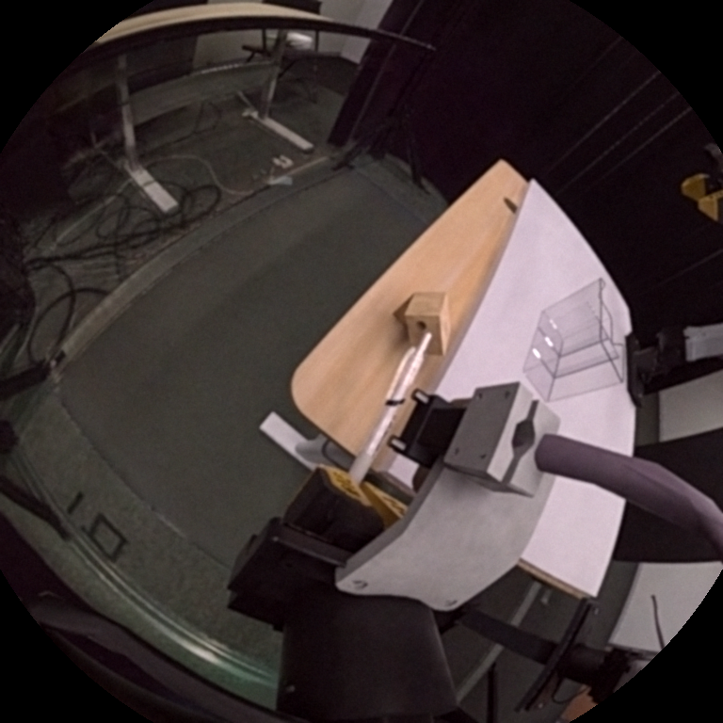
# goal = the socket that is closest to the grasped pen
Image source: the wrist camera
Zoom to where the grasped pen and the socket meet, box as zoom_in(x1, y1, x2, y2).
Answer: zoom_in(390, 300, 490, 400)
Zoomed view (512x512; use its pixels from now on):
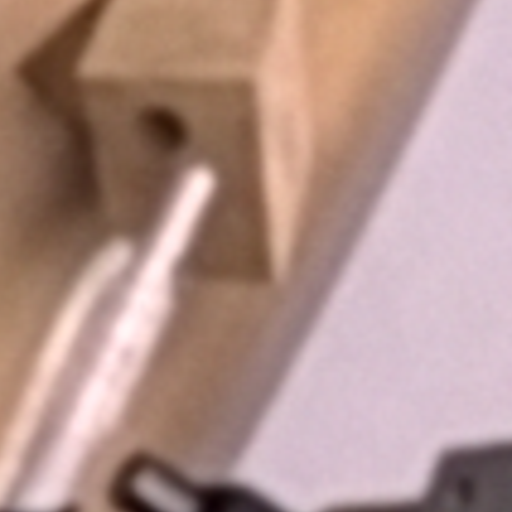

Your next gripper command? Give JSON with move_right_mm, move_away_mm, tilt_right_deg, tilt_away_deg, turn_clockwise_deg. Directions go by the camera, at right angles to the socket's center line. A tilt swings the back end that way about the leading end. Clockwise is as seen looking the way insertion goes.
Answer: {"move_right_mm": -7.6, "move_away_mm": -1.0, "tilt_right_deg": 6, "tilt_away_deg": -24, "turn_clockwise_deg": 0}

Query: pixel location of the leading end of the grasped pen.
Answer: x=203, y=165

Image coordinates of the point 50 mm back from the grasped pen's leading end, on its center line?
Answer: x=50, y=476

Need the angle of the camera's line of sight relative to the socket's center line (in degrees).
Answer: 39.5 degrees

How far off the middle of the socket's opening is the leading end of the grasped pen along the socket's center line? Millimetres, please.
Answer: 2.8 mm

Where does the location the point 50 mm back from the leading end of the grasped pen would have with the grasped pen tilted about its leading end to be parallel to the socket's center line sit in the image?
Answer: x=114, y=425

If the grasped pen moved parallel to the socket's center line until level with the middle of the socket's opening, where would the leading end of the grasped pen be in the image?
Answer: x=207, y=153
